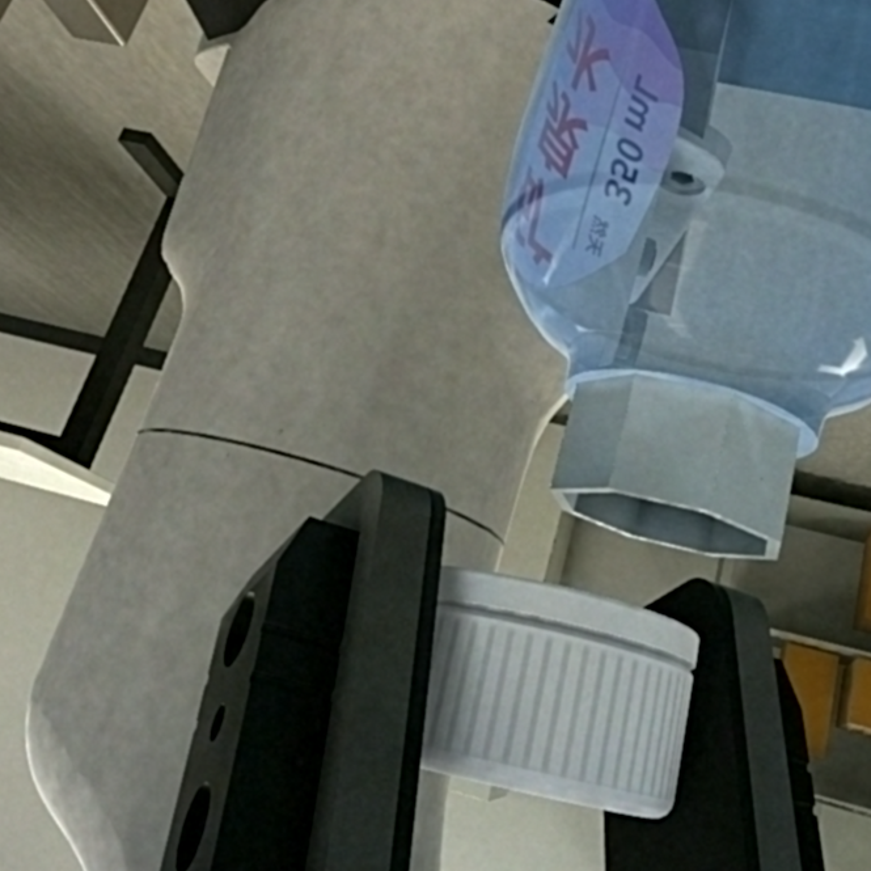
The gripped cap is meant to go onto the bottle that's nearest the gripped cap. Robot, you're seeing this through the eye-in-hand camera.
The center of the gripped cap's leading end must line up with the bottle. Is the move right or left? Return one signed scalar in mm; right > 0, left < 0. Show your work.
Leading end at x=540, y=604, bottle at x=665, y=525
Gap along the axis ≈ 12.6 mm
Pushed straight on, it lands at x=570, y=486
Its miss has a component of 101.4 px left
Scale that way ≈ 9.11 px/mm
Offset = 101.4 / 9.11 = 11.1 mm
Final answer: 11.1
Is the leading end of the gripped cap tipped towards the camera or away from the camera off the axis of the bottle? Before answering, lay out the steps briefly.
If it were straight, the gripped cap would be seen about 85° from end-on
It's seen about 83° from end-on
Its tail end leans 85 - 83 = 2° towards the camera, so its leading end points away from the camera
Final answer: away
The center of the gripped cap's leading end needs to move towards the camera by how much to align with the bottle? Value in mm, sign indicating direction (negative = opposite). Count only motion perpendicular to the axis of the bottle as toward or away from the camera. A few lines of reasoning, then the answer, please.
Leading end at x=540, y=604, bottle at x=665, y=525
Gap along the axis ≈ 12.6 mm
Pushed straight on, it lands at x=570, y=486
Its miss has a component of 13.8 px towards the camera
Scale that way ≈ 1.76 px/mm
Offset = 13.8 / 1.76 = 7.8 mm
Final answer: -7.8
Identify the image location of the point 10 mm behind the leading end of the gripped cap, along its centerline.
x=519, y=706
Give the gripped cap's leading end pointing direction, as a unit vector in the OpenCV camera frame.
[0.20, -0.89, 0.41]
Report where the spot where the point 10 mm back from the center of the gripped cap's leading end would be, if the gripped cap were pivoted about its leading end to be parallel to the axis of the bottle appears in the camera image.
x=514, y=705
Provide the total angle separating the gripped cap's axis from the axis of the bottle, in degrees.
3
